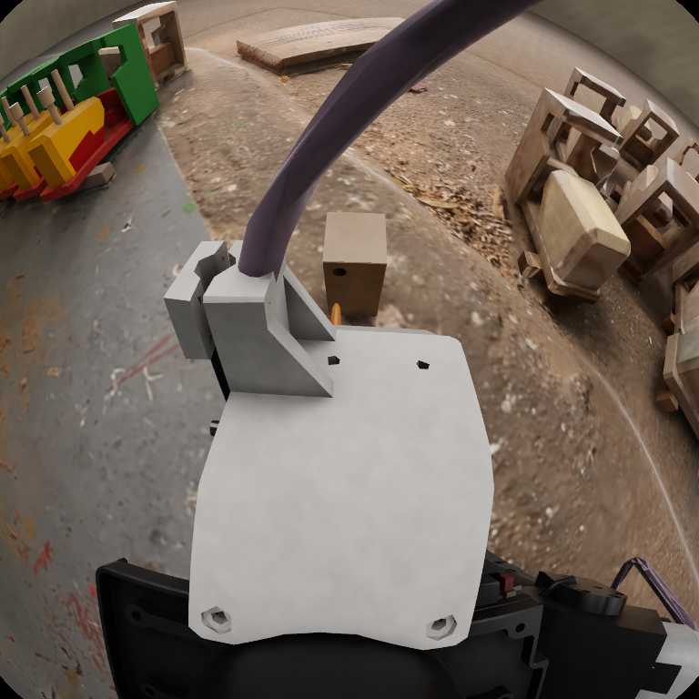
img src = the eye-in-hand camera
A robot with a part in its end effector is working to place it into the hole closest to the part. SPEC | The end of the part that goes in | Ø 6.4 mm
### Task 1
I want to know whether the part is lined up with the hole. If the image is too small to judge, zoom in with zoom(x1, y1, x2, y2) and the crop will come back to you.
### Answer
zoom(290, 240, 390, 340)
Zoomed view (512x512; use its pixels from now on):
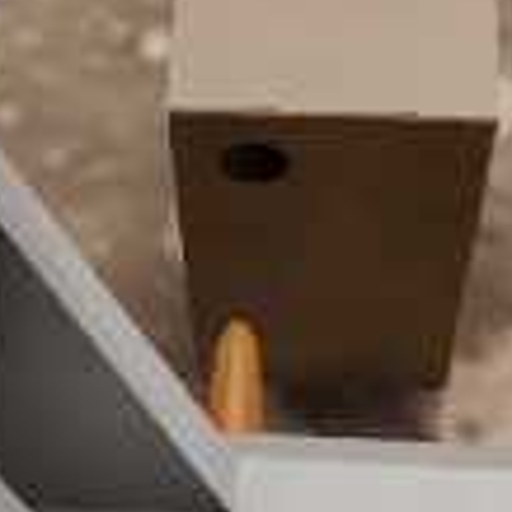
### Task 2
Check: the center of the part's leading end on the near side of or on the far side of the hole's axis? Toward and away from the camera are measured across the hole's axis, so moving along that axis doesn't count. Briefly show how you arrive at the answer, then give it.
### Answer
Leading end at (238, 327), hole at (253, 163)
Gap along the axis ≈ 21.2 mm
Pushed straight in, it lands at (247, 172)
Its miss has a component of 9.5 px to the far side
Scale that way ≈ 4.56 px/mm
Offset = 9.5 / 4.56 = 2.1 mm
Answer: Far side
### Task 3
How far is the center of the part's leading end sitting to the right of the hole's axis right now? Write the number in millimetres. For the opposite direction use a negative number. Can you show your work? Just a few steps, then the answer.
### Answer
Leading end at (238, 327), hole at (253, 163)
Gap along the axis ≈ 21.2 mm
Pushed straight in, it lands at (247, 172)
Its miss has a component of 6.3 px left
Scale that way ≈ 8.43 px/mm
Offset = 6.3 / 8.43 = 0.7 mm
Answer: -0.7
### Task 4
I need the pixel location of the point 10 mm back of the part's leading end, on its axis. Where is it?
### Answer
(235, 400)
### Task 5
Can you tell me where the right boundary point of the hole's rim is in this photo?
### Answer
(290, 165)
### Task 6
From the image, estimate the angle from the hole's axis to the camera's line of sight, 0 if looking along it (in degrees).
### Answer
56 degrees
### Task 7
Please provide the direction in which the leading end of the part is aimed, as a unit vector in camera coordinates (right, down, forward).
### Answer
[0.01, -0.89, 0.46]
